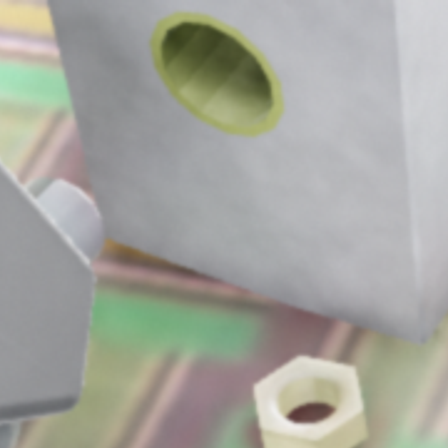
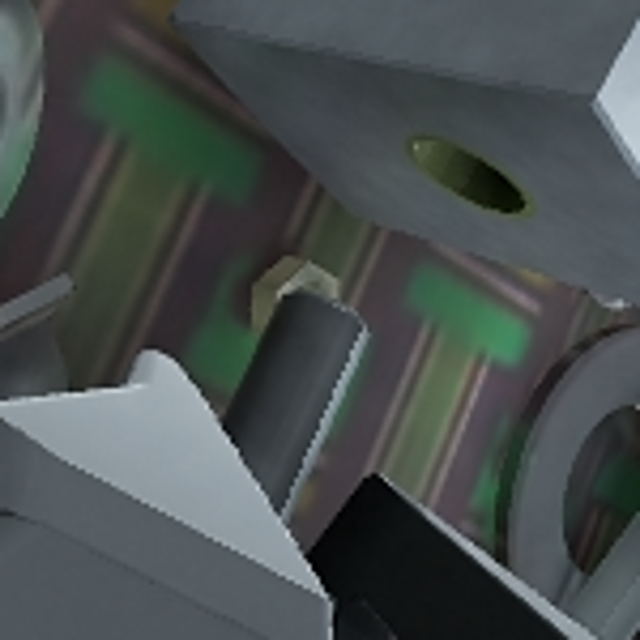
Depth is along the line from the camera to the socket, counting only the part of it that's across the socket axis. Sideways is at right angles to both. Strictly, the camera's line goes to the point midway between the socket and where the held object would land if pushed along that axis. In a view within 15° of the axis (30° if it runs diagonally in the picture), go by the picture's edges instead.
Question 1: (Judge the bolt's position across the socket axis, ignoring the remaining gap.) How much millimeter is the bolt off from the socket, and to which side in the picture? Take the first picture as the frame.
2.5 mm to the left
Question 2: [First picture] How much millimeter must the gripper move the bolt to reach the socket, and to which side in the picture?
2.5 mm to the right
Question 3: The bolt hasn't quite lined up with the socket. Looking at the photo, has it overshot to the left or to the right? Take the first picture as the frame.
It has overshot to the left.
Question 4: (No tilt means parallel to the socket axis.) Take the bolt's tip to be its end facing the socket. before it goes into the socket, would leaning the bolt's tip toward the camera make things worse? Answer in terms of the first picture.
no
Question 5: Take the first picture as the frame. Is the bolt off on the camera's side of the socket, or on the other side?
the other side
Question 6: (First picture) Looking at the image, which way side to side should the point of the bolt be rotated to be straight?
Left
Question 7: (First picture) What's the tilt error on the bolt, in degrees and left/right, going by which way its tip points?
4° right
